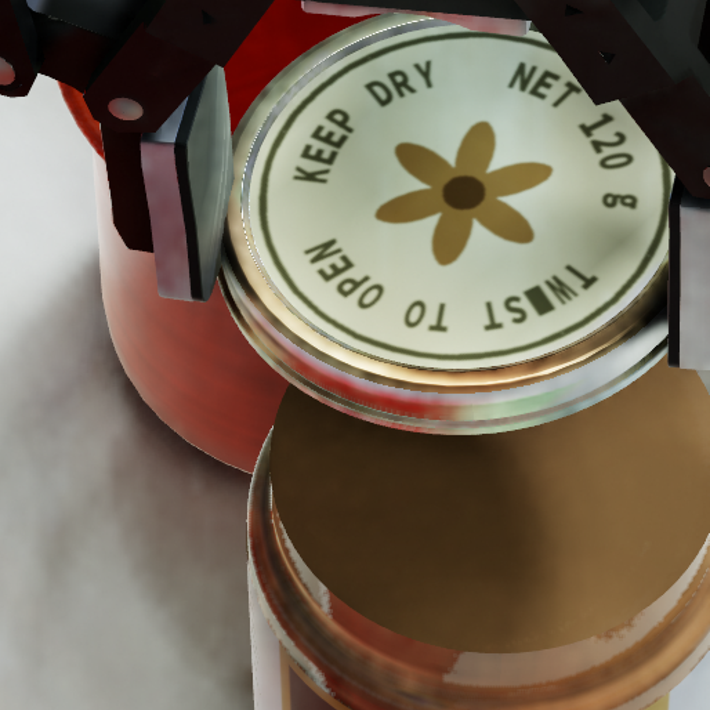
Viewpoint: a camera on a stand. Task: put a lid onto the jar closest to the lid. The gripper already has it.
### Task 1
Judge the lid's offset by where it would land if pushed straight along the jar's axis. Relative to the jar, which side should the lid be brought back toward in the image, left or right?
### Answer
Right
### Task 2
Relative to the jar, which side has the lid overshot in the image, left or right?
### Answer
Left
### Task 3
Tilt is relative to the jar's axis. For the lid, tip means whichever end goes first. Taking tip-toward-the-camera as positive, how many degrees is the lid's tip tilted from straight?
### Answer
1.7 degrees
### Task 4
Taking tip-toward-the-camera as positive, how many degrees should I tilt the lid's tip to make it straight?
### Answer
-1.7 degrees
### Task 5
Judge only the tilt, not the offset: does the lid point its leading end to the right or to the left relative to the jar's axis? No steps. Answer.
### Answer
right
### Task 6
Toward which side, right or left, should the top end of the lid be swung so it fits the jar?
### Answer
right
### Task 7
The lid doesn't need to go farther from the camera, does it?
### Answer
No, it doesn't.
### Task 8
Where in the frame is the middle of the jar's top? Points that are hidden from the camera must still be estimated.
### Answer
[496, 458]
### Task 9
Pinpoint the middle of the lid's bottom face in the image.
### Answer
[466, 226]
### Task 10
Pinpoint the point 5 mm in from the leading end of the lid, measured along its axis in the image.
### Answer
[464, 206]
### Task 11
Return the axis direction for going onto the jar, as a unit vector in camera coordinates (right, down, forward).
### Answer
[0.09, 0.54, 0.84]
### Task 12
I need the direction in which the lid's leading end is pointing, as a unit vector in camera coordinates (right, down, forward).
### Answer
[0.14, 0.56, 0.82]
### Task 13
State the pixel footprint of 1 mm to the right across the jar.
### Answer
6.8
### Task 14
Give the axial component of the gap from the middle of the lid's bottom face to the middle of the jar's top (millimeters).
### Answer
31.0
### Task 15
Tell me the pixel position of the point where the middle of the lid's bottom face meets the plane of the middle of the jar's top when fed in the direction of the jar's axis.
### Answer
[464, 344]
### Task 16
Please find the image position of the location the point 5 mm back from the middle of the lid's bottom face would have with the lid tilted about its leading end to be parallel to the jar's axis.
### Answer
[466, 206]
